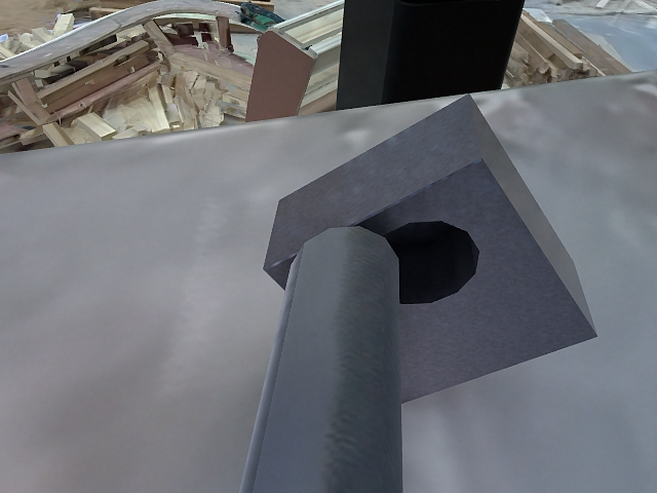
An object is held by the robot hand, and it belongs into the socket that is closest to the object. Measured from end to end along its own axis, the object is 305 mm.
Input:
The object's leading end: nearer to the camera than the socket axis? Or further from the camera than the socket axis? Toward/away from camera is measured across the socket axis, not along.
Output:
Nearer
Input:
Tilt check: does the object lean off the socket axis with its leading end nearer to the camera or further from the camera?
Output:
Further
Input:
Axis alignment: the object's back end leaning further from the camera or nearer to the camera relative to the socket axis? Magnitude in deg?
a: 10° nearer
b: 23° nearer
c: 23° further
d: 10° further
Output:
a
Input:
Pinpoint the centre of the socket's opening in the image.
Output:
[420, 265]
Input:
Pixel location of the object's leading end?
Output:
[344, 273]
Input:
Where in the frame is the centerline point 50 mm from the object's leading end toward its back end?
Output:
[334, 377]
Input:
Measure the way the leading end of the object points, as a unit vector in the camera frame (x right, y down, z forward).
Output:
[0.07, -0.51, 0.85]
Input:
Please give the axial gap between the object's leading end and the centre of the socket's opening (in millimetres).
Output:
7.4 mm
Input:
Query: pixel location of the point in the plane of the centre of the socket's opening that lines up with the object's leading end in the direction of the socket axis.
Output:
[345, 258]
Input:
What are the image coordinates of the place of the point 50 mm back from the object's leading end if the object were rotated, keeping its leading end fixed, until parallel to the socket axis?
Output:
[332, 398]
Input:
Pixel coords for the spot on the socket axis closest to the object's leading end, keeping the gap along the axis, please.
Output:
[421, 280]
